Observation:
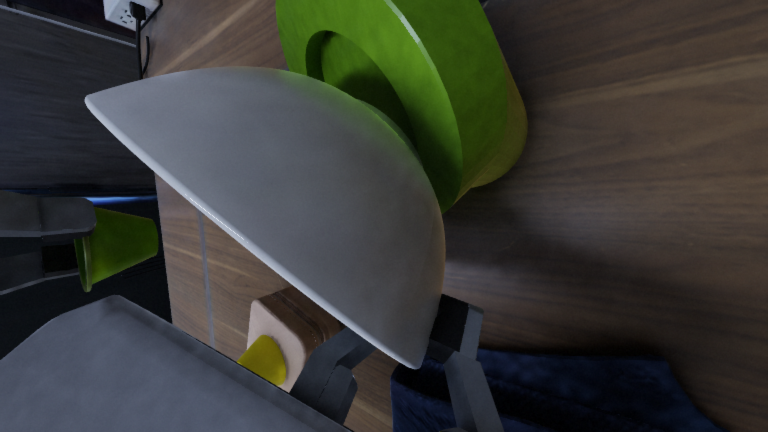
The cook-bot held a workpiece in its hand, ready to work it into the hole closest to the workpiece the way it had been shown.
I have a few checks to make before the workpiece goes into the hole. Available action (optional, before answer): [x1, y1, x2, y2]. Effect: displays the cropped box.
[150, 0, 520, 370]
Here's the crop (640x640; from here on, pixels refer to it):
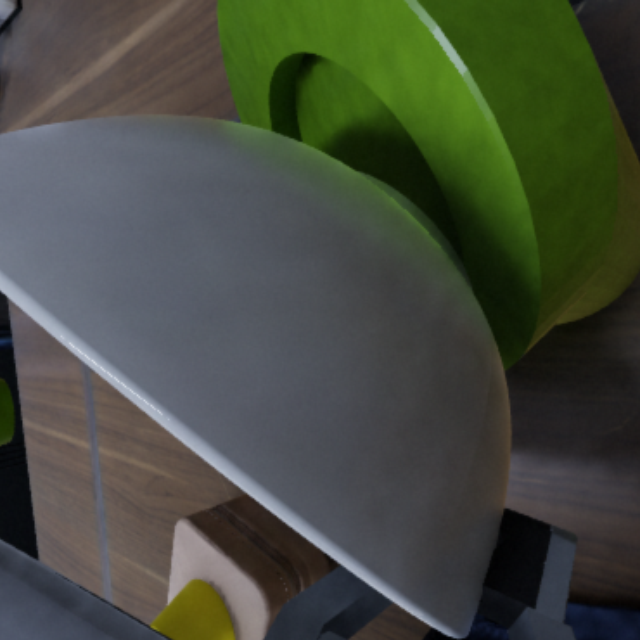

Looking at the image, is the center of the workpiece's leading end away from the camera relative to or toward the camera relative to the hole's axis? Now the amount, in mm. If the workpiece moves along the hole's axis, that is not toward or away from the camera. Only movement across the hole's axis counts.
toward, 8 mm

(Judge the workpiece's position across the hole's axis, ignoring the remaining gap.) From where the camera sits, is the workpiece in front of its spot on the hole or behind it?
in front

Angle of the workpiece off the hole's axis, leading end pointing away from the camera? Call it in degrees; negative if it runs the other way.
3

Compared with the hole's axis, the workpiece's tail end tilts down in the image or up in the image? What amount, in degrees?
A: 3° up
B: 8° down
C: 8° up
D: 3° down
B

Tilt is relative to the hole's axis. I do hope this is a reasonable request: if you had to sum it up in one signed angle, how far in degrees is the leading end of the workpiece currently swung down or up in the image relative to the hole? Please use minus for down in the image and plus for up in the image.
+8°

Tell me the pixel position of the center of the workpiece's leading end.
(390, 261)

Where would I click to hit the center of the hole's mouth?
(361, 214)

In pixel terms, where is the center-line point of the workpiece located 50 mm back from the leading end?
(269, 389)

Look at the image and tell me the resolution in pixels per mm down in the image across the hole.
3.5

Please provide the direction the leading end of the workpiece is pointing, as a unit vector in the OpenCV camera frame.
[0.61, -0.73, 0.30]

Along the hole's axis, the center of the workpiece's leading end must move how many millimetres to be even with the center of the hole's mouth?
5 mm

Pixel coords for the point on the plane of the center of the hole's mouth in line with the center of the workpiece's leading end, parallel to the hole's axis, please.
(401, 253)
